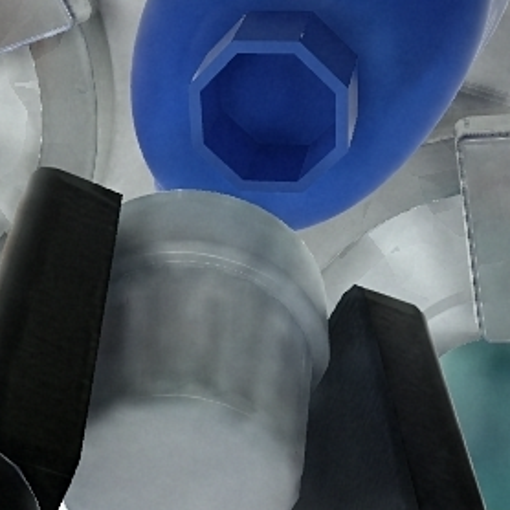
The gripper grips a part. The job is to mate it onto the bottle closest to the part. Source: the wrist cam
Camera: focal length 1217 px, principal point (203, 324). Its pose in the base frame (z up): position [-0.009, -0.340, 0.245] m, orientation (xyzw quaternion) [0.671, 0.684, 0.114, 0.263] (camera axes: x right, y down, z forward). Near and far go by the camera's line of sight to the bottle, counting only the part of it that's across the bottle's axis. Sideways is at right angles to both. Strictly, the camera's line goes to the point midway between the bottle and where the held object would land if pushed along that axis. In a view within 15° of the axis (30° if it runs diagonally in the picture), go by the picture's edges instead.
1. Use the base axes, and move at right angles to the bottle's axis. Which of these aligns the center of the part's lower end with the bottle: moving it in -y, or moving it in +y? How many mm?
1.2 mm +y
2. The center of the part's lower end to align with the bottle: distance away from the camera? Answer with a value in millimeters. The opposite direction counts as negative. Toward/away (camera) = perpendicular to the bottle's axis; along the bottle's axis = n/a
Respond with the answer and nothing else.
-4.1
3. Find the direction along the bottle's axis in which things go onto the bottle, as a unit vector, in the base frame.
[0.00, 0.00, -1.00]
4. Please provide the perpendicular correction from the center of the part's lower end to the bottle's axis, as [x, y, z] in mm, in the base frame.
[-4.0, 1.2, 0.0]
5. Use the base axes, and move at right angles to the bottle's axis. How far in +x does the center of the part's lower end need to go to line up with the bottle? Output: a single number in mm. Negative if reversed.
-4.0
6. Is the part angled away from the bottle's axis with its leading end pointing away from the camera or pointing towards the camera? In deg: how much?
3° towards
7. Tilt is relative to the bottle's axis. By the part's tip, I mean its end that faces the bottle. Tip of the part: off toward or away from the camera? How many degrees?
Toward, 3°
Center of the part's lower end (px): (190, 302)
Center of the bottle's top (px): (267, 118)
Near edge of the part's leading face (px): (239, 194)
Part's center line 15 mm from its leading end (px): (182, 411)
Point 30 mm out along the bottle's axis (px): (214, 236)
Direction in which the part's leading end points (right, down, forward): [0.04, -0.61, 0.79]
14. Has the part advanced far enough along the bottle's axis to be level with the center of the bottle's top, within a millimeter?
No
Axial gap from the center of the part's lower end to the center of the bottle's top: 35.7 mm
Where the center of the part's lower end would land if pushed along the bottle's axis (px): (257, 150)
